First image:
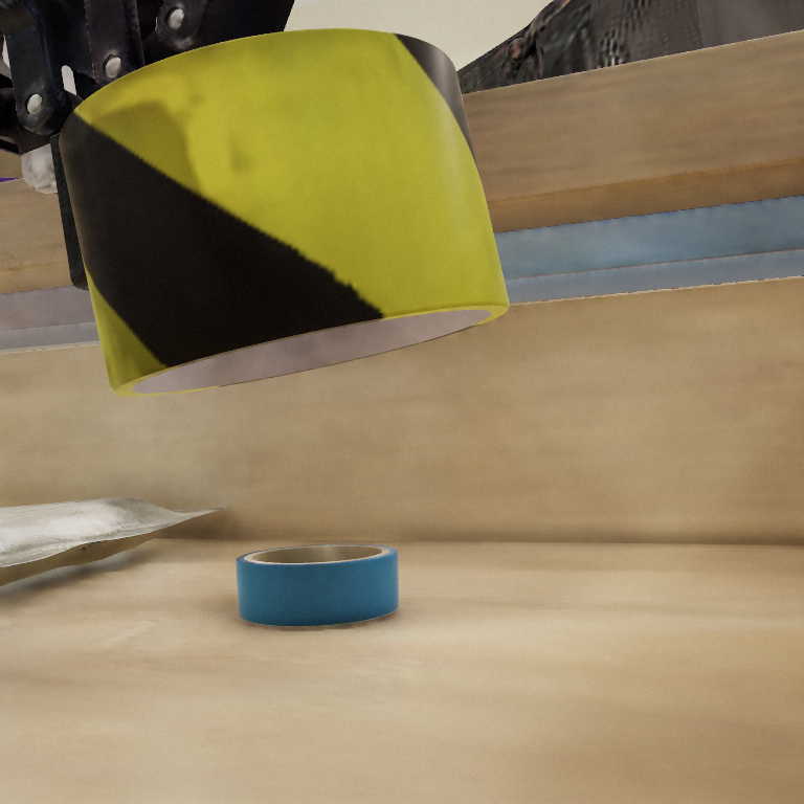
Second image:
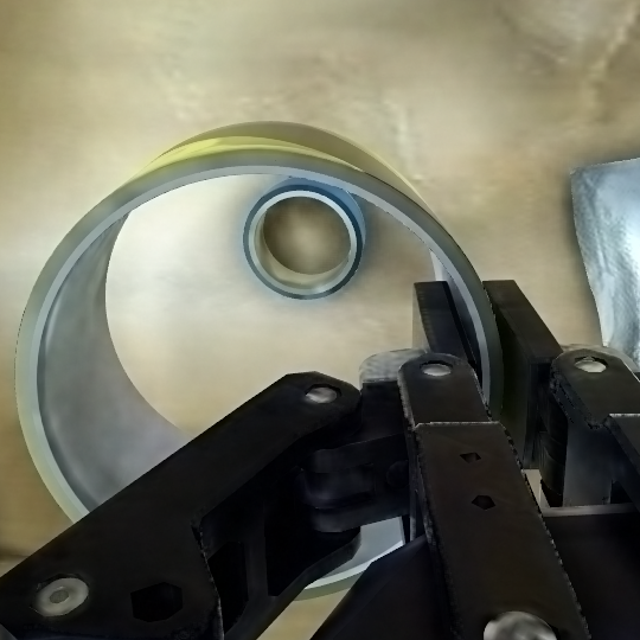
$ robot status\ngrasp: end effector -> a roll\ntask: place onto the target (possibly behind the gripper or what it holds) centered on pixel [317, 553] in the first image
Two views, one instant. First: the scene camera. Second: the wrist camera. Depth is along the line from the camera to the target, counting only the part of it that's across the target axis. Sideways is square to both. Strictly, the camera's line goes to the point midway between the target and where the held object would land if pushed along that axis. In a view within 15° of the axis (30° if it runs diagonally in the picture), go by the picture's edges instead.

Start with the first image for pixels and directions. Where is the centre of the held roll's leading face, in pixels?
(315, 354)
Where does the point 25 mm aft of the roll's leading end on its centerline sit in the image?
(290, 242)
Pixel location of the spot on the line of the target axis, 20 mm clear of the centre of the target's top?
(313, 460)
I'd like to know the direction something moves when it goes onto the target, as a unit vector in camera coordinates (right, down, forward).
[0.04, 1.00, -0.03]
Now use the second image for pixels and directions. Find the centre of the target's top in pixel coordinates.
(302, 243)
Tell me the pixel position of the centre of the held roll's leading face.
(272, 305)
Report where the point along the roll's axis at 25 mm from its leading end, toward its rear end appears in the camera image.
(268, 341)
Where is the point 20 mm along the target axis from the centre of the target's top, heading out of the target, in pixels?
(290, 266)
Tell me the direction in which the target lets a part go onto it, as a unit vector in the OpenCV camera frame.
[0.12, -0.34, 0.93]
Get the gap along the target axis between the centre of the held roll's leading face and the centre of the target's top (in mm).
43.0
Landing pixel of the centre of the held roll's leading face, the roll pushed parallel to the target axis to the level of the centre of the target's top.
(301, 249)
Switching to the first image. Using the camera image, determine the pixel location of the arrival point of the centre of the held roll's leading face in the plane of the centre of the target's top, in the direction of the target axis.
(322, 552)
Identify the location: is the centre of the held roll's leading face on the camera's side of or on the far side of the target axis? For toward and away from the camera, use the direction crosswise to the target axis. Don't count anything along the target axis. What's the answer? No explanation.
far side
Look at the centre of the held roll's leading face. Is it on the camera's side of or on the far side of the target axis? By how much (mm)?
1.3 mm to the far side
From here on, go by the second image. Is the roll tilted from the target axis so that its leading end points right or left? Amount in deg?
6° left
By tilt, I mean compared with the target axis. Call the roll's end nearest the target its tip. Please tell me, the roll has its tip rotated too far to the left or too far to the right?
Too far to the left.
